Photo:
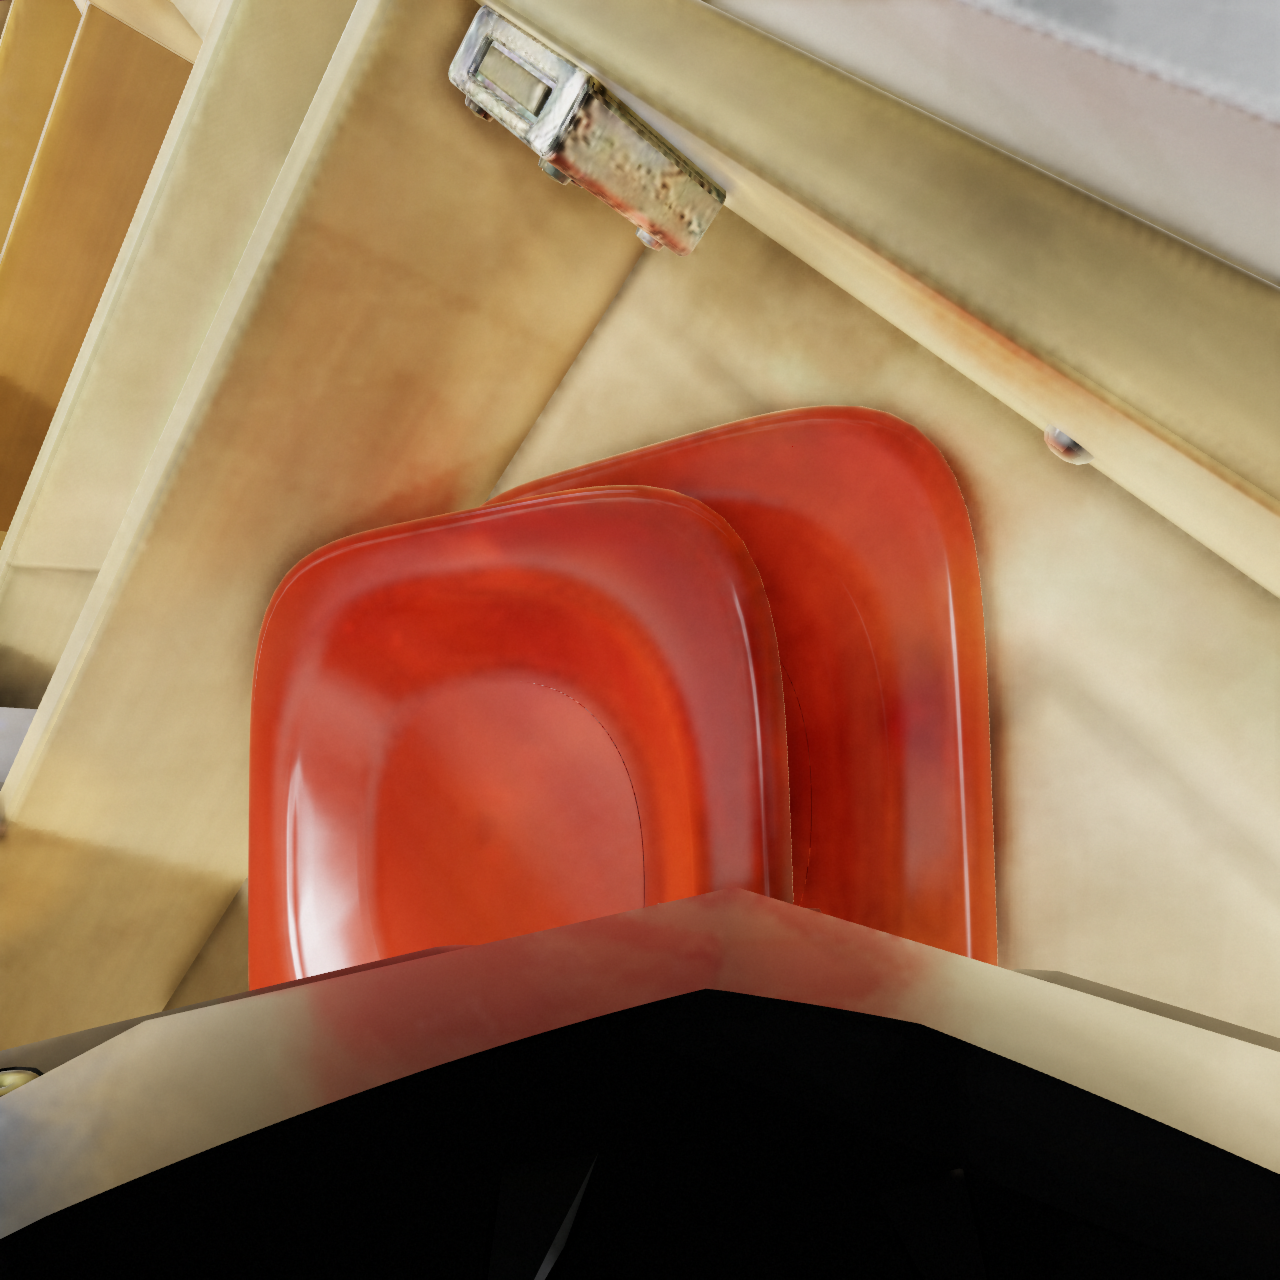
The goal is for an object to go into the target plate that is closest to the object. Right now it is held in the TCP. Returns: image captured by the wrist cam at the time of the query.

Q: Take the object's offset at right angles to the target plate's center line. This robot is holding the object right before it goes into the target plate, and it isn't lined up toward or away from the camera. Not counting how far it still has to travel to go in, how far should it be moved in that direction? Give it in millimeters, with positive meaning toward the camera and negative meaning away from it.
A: +23.2 mm

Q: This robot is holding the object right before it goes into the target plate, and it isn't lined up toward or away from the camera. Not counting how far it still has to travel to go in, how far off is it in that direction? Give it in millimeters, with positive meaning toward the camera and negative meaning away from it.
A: -23.2 mm

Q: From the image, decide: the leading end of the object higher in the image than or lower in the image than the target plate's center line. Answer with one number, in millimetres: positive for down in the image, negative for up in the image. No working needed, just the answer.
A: 12.5

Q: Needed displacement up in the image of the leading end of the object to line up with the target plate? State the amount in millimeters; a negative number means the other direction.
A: 12.5

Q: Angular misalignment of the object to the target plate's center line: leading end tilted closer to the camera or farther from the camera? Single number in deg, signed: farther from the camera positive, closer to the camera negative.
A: 5

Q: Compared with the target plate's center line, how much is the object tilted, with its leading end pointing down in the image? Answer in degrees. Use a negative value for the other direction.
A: -6

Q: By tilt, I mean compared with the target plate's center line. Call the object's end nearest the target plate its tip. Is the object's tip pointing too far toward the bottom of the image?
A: No
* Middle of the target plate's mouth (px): (613, 795)
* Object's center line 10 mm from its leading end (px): (467, 865)
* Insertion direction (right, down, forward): [0.65, 0.13, 0.75]
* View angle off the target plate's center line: 42 degrees
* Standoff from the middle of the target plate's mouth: 11.9 mm
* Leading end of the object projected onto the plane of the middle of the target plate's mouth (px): (540, 855)
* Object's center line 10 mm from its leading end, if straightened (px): (464, 861)
